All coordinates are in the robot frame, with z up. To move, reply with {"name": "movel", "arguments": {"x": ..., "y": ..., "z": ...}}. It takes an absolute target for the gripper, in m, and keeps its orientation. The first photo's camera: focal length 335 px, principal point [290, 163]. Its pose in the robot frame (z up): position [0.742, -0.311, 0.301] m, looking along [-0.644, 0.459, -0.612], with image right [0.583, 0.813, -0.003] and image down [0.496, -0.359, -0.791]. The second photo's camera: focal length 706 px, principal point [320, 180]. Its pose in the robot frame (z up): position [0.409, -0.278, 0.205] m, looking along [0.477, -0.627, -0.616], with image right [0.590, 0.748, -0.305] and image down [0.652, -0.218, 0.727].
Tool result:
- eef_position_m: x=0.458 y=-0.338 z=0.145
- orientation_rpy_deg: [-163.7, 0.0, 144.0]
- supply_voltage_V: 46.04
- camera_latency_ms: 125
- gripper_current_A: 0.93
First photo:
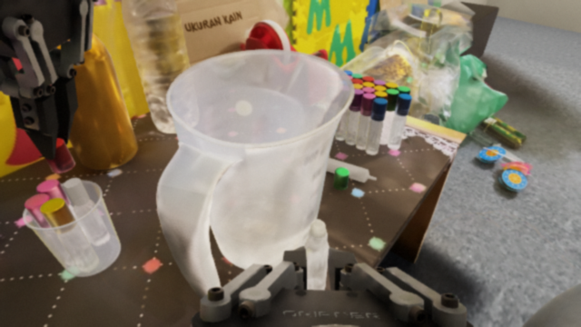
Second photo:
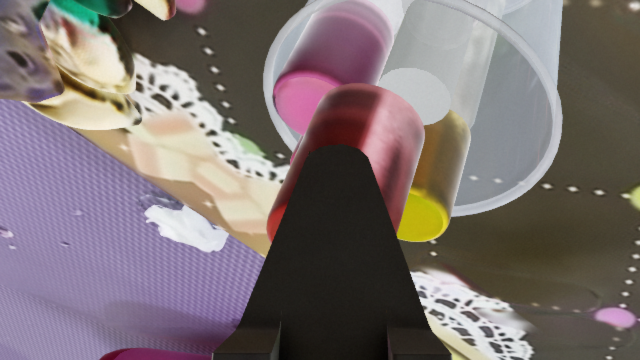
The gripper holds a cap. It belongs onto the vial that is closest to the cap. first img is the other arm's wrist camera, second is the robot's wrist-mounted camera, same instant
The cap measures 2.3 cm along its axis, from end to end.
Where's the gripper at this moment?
x=0.458 y=-0.338 z=0.145
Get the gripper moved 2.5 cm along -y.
{"name": "movel", "arguments": {"x": 0.458, "y": -0.363, "z": 0.145}}
